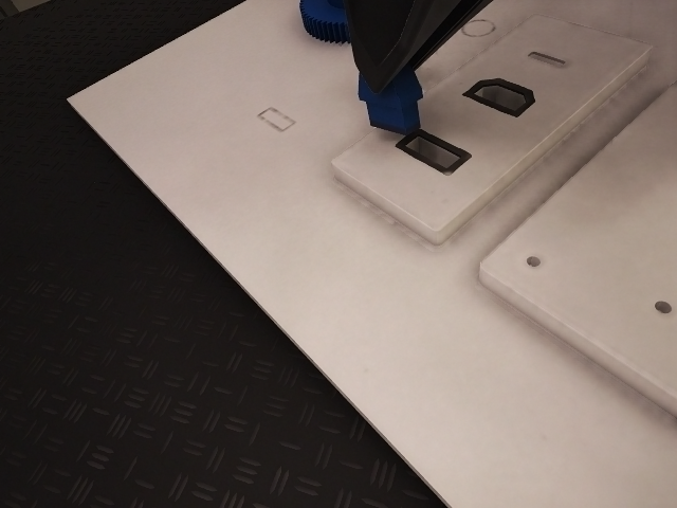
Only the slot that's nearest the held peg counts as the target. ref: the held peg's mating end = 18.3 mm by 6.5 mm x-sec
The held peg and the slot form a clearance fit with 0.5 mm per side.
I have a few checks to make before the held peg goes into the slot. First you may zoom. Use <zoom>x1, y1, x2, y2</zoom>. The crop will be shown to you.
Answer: <zoom>310, 20, 490, 200</zoom>
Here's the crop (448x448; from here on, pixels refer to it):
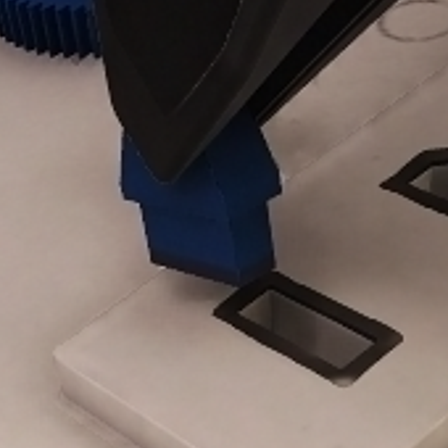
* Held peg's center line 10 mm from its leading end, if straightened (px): (204, 201)
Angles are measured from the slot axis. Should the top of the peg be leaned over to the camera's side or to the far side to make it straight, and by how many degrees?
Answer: To the camera's side, 15 degrees.
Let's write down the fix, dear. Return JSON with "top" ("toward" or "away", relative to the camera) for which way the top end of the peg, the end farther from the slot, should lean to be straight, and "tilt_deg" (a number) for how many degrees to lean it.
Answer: {"top": "toward", "tilt_deg": 15}
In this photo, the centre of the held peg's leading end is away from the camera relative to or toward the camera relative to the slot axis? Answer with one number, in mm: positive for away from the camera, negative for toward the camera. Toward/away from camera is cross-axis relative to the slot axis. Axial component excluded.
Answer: +5.2
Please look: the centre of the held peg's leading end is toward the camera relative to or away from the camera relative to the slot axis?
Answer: Away
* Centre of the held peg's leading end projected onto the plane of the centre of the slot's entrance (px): (216, 308)
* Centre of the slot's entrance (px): (304, 324)
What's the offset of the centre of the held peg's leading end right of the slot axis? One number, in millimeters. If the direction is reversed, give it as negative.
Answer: -11.7
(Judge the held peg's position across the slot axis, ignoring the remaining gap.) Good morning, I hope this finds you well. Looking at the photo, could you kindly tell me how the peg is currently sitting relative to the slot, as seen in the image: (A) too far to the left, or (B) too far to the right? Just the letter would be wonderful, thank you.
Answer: A
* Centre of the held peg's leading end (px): (211, 265)
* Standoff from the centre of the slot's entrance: 7.4 mm
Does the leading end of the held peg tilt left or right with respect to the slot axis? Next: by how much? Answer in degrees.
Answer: Right, 4°
